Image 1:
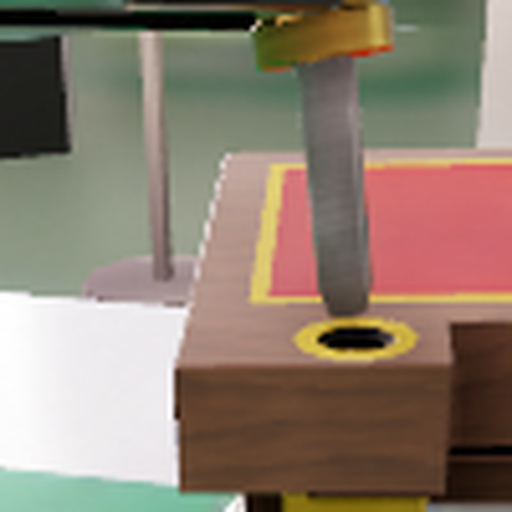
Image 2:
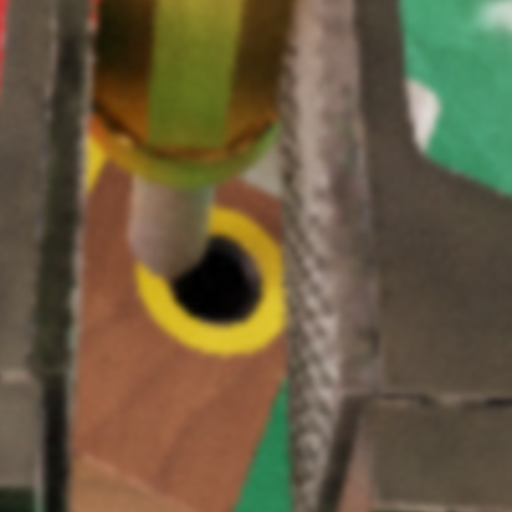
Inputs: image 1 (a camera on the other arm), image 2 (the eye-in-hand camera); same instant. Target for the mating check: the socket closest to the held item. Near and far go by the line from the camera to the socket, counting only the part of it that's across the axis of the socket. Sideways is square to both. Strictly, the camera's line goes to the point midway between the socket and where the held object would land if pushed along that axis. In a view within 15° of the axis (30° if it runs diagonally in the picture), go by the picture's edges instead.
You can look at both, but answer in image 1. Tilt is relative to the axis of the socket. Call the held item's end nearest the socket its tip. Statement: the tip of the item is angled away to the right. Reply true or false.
true
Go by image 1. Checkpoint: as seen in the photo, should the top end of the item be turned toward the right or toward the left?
right
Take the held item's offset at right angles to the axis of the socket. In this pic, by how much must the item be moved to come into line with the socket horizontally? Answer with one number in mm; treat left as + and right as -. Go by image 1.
-0.9 mm
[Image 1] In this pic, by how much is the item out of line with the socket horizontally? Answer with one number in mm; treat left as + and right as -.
+0.9 mm
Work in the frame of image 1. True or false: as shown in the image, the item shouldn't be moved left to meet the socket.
True
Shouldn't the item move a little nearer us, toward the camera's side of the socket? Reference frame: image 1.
Yes
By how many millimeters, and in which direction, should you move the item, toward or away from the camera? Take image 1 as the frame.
4.3 mm toward the camera
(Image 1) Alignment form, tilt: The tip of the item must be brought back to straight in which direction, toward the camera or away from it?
The tip must be brought back 12° away from the camera.
